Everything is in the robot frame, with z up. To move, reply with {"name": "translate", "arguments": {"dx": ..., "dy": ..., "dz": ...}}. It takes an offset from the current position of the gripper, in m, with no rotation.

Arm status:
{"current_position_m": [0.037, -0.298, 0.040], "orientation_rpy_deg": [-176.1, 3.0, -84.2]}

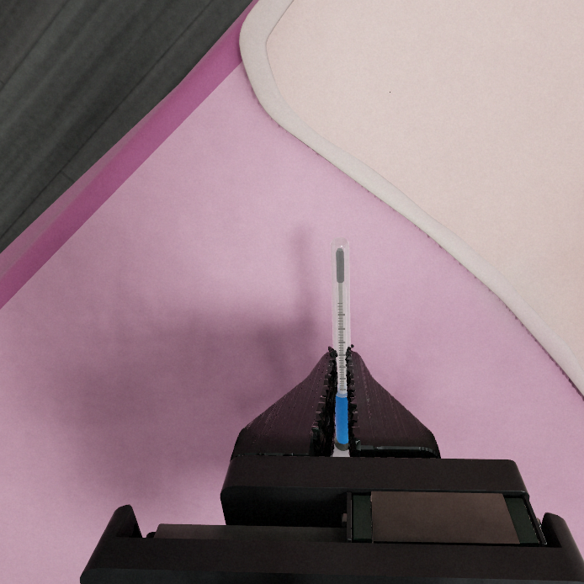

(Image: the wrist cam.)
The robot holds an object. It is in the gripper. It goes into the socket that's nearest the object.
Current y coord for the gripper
-0.298

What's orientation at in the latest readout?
[-176.1, 3.0, -84.2]
